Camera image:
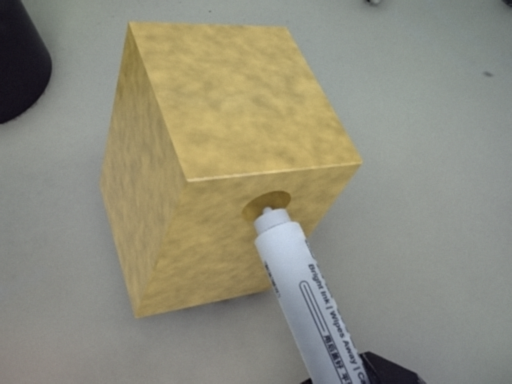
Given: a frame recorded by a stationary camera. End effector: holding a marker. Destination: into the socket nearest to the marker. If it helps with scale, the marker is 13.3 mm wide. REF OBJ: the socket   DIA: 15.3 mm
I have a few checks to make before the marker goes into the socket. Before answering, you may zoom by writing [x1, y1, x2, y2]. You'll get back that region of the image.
[190, 90, 440, 340]
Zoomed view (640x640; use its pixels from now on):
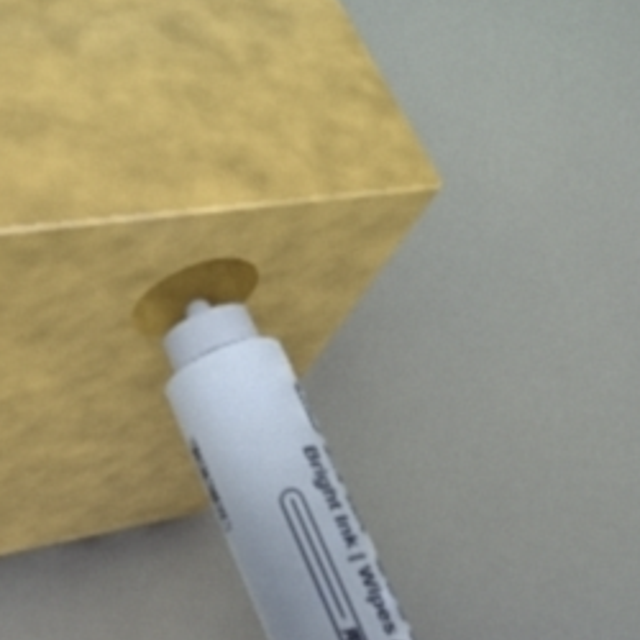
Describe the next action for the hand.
Tilt the marker's back end 7 degrees toward the camera, pivoting on its leading end. Shift the marker 4 mm away from the camera. Then guide it straight in.
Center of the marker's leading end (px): (193,301)
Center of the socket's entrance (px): (195,298)
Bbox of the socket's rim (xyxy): [131, 258, 258, 337]
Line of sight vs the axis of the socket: 63 degrees
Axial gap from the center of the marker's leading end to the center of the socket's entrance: 2 mm
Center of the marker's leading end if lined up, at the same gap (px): (203,316)
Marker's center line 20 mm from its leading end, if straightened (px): (263,460)
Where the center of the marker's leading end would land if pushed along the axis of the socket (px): (186,283)
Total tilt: 7 degrees
